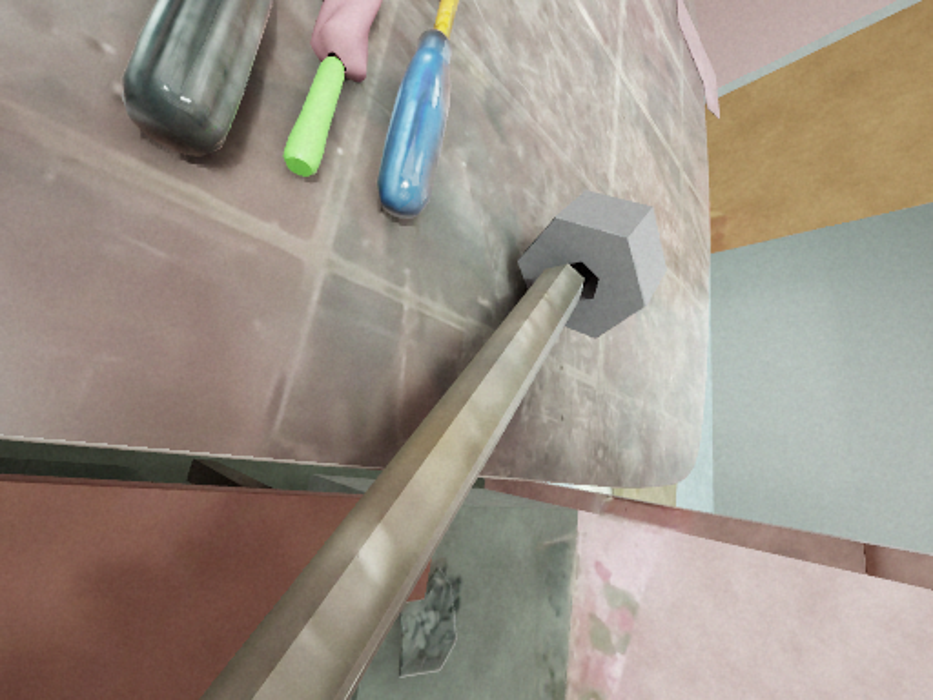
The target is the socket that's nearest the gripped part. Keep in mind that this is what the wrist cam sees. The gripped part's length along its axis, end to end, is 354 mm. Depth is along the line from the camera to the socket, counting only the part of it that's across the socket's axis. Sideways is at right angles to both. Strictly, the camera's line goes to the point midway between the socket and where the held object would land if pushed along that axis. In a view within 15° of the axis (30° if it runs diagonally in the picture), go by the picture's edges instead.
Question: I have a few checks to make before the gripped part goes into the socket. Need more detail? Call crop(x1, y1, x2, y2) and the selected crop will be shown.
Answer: crop(450, 180, 650, 380)
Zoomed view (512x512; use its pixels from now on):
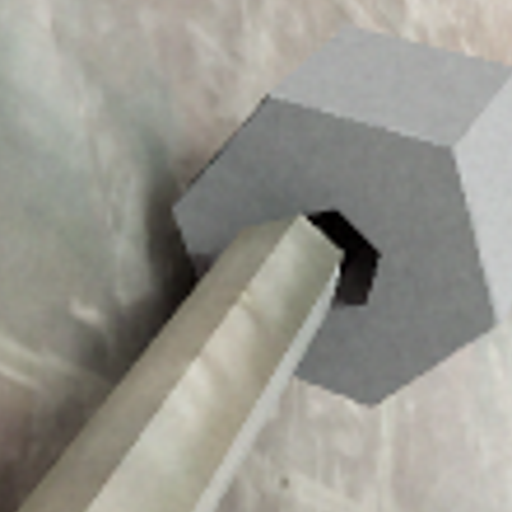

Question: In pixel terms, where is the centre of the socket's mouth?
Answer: (323, 262)

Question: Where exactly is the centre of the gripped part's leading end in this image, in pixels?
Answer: (290, 262)

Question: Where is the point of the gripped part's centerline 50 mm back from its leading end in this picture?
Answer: (199, 397)

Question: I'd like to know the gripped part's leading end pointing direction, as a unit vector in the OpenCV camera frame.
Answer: [0.46, -0.54, 0.71]

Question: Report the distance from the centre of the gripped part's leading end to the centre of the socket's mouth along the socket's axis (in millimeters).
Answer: 7.6 mm

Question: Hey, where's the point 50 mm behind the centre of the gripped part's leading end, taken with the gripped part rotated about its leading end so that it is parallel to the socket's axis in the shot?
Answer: (163, 406)

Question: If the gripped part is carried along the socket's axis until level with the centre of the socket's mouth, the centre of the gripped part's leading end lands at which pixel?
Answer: (306, 244)

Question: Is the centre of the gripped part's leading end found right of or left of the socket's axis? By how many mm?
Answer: left, 4.8 mm

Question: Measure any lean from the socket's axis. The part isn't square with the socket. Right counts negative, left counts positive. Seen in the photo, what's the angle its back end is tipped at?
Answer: -4.0°

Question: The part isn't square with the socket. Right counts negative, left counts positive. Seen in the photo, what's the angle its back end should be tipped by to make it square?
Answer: 4.0°

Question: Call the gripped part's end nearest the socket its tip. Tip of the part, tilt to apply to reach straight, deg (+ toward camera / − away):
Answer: 7.4°
